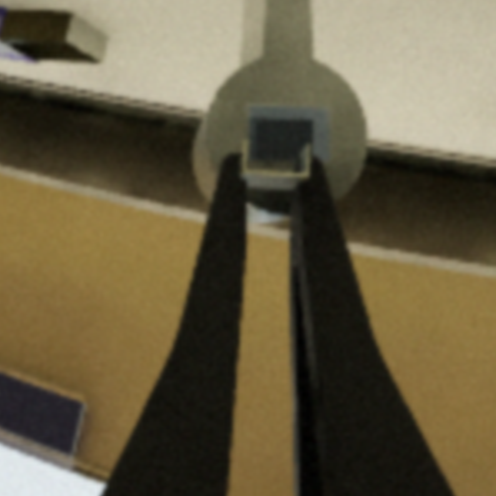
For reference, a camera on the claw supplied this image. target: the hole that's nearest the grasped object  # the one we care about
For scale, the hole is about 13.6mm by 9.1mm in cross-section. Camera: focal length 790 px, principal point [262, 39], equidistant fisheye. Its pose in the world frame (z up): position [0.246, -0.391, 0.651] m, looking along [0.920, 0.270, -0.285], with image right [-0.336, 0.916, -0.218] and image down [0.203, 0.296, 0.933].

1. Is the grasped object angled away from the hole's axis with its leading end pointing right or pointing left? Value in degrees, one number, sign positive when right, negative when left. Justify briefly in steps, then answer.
Leading end at [268, 174]
20 mm back along its center line: [274, 162]
If it were straight, that would be at [290, 161]
The difference has a component of 15.4 px left
At about 7.02 px/mm, that's 15.4 / 7.02 = 2.2 mm
Its rear end leans asin(2.2 / 20) = 6° that way, so its leading end points right
So: 6

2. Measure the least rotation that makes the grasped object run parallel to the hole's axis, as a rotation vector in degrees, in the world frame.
[0, -2, -6]

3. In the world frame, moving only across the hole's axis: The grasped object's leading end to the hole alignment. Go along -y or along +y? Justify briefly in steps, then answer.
Move right ≈ 3.6 mm, along [-0.19, 0.96, -0.22]
Move toward the bottom of the picture ≈ -7.1 mm, along [-0.04, 0.22, 0.98]
y: 3.6 × 0.96 + -7.1 × 0.22 = 1.9 mm
So: +y

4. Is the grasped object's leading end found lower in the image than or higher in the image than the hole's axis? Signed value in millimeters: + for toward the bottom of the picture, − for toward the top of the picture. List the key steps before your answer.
Leading end at [268, 174], hole at [288, 133]
Gap along the axis ≈ 0.7 mm
Pushed straight in, it lands at [267, 175]
Its miss has a component of 41.9 px toward the bottom of the picture
Scale that way ≈ 5.92 px/mm
Offset = 41.9 / 5.92 = 7.1 mm
So: 7.1

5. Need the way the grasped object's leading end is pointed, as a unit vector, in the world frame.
[0.95, 0.30, -0.03]

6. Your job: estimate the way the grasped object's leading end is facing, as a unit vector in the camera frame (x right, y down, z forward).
[-0.04, 0.25, 0.97]

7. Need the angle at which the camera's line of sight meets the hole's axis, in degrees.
13 deg

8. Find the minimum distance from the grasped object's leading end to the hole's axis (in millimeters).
8.0 mm
